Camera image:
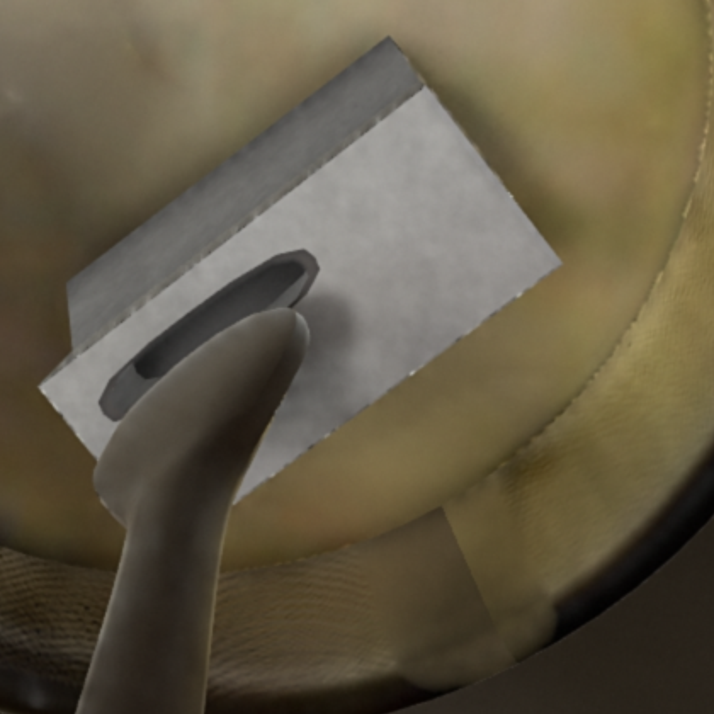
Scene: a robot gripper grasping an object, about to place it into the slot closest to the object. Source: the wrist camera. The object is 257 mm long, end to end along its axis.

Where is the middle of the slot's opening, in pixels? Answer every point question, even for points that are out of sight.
[207, 336]
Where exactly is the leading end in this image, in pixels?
[210, 354]
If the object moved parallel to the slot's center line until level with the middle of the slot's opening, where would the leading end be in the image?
[212, 349]
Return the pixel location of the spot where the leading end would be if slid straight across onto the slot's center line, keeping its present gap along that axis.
[204, 341]
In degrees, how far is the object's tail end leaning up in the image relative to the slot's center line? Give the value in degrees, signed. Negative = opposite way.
-3
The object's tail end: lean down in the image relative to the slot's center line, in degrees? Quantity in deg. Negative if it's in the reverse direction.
3
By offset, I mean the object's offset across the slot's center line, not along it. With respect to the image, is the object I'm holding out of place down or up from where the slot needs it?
down
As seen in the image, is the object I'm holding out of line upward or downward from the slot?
downward
